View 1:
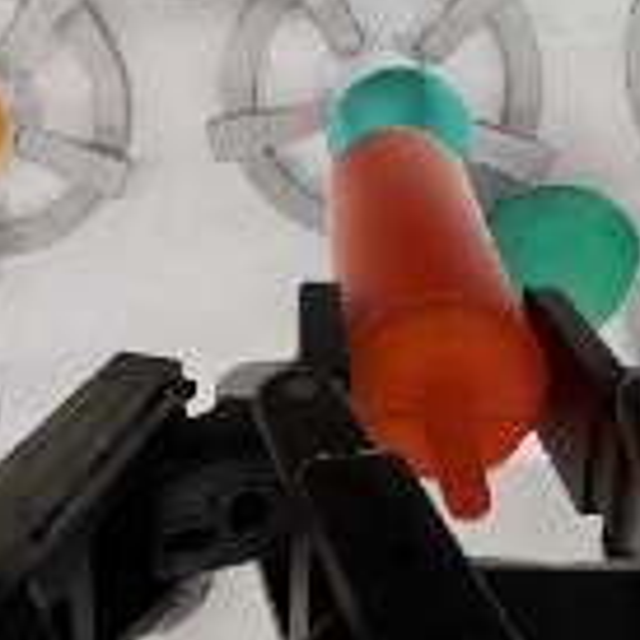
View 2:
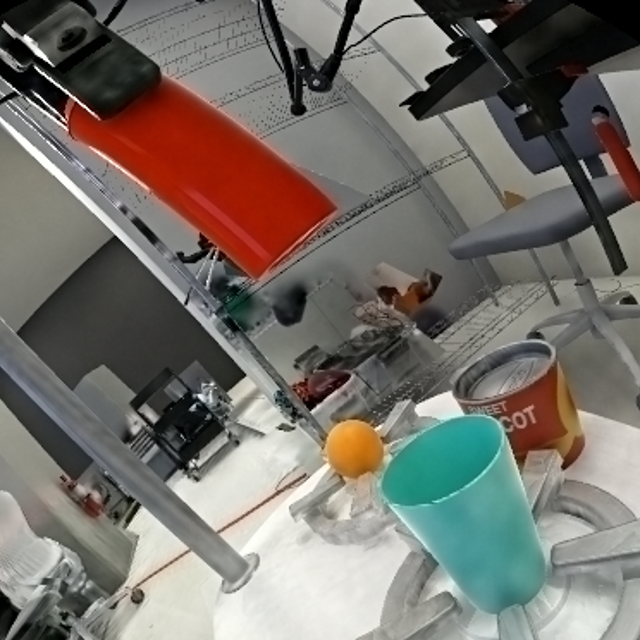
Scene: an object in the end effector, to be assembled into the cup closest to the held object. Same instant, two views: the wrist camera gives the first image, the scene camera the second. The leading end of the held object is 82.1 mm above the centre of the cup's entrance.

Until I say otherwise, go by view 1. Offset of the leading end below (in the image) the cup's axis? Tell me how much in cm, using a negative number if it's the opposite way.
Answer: -0.54

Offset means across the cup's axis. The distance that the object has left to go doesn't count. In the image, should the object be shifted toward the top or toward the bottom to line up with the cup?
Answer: Toward the bottom

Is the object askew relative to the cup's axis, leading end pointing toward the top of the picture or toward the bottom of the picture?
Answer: up

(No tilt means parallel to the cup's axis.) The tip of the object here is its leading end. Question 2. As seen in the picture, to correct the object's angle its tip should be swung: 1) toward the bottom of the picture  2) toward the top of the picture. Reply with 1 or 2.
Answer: 1
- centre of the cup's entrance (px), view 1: (398, 135)
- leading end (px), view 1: (395, 189)
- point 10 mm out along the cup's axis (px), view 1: (402, 142)
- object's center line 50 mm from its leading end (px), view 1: (417, 286)
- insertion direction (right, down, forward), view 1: [0.02, -0.24, 0.97]
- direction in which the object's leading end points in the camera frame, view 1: [0.03, -0.34, 0.94]
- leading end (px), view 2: (297, 245)
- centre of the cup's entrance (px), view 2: (439, 456)
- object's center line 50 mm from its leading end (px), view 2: (182, 149)
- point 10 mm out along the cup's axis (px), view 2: (425, 434)
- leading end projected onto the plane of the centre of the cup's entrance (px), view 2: (438, 440)
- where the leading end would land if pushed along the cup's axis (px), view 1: (370, 119)

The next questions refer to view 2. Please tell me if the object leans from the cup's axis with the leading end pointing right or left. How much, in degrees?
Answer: right, 6 degrees

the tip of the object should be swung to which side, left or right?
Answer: left
